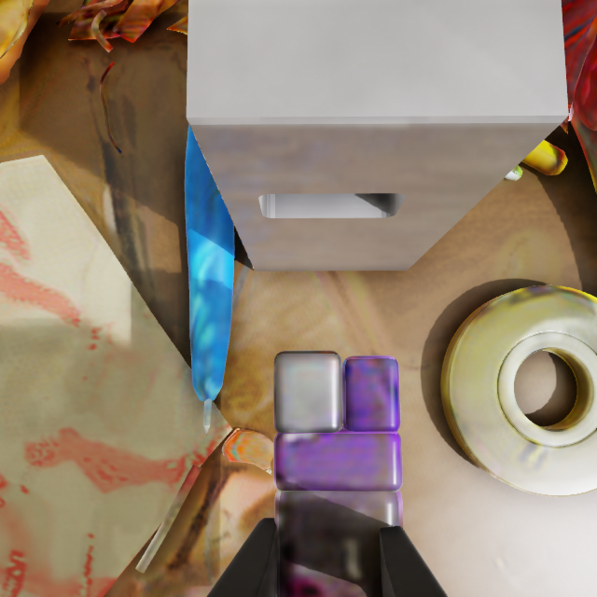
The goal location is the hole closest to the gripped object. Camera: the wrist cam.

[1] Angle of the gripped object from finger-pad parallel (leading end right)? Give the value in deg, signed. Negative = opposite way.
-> 0.7
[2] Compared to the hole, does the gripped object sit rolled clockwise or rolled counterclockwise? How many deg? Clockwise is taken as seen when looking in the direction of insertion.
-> 3.3° counterclockwise
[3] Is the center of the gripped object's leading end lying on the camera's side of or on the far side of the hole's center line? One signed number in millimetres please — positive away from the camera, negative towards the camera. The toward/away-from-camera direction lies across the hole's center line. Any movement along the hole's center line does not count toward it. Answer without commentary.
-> 3.2
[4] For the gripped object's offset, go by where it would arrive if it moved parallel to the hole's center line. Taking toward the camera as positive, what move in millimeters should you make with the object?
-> 3.2 mm
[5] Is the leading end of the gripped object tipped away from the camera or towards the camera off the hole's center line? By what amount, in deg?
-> 0.3° away
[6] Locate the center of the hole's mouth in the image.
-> (330, 206)
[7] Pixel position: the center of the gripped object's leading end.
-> (334, 351)
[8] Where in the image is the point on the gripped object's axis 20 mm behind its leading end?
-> (335, 464)
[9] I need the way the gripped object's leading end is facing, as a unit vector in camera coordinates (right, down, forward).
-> [-0.01, -0.99, 0.13]
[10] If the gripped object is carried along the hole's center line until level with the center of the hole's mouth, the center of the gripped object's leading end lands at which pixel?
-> (332, 211)
